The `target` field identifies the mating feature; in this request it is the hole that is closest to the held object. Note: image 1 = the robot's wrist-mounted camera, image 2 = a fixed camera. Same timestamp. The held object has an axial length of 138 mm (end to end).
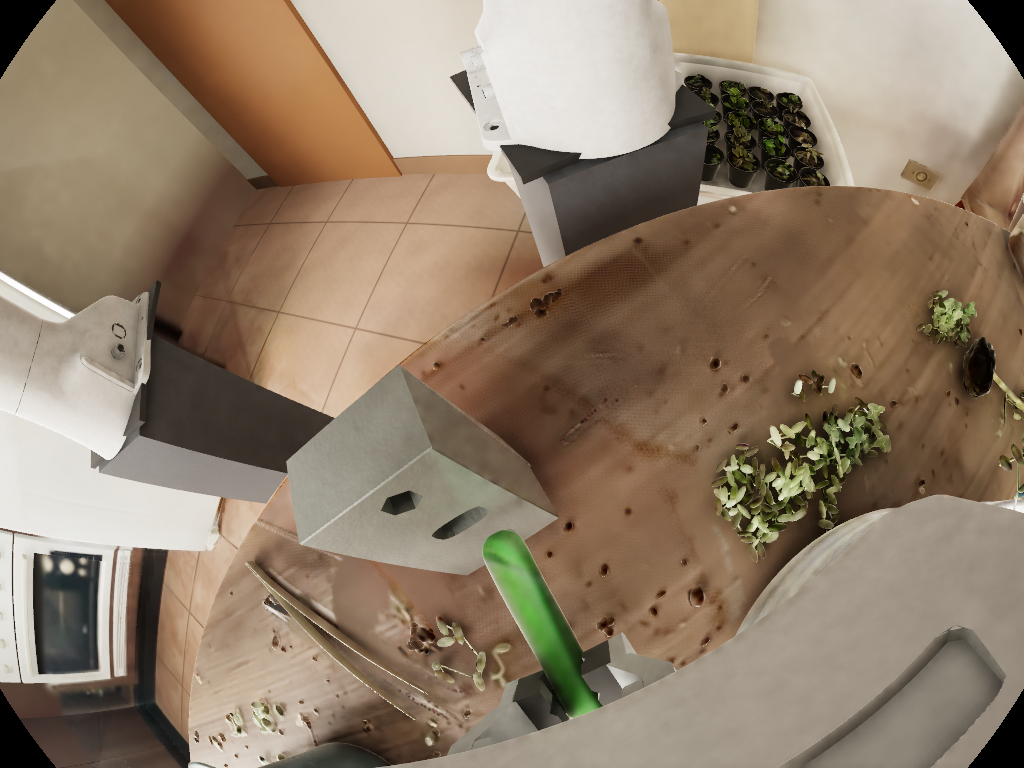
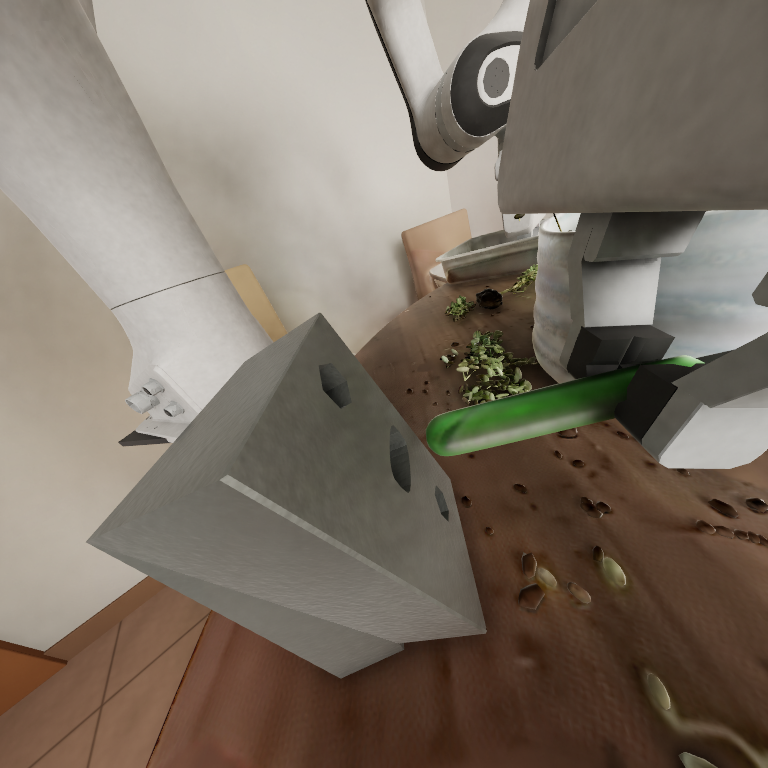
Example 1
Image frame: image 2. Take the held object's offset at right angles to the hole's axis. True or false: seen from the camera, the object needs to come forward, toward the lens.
True
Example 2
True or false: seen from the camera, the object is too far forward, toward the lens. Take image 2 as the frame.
False
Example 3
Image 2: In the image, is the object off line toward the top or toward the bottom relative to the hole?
Toward the top
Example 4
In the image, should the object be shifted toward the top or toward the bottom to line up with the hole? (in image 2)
Toward the bottom
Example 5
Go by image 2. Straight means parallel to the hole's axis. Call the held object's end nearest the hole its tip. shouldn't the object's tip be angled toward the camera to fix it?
no
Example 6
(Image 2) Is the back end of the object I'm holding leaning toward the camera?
No.
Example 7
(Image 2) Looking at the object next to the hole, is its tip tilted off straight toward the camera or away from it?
Its tip is tilted off toward the camera.
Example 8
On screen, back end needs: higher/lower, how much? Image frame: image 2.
Higher, 8°
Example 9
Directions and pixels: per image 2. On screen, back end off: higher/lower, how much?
Lower, 8°
